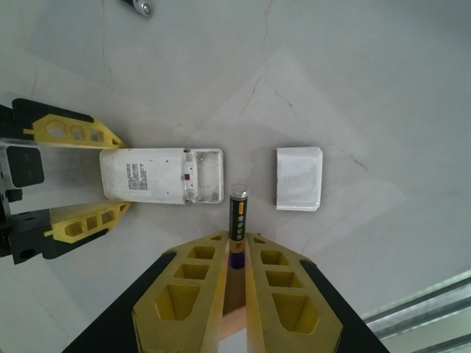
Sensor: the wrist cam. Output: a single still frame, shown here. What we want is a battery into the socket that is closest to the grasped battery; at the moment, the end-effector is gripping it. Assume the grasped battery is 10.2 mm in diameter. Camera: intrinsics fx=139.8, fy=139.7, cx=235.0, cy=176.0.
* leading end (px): (236, 247)
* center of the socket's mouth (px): (237, 260)
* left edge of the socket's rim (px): (229, 261)
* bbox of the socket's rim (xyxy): [229, 252, 245, 269]
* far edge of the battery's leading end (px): (235, 241)
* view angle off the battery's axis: 39°
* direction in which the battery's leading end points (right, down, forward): [-0.03, 0.92, 0.40]
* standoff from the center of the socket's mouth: 16.3 mm
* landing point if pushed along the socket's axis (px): (238, 262)
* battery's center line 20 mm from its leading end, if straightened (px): (233, 225)
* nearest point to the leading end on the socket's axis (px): (235, 245)
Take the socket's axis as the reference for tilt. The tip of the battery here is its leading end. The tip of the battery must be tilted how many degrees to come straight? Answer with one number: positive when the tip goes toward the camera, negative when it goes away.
-4°
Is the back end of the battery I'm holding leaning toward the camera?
No.
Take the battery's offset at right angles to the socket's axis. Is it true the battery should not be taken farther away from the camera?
No
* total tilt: 8°
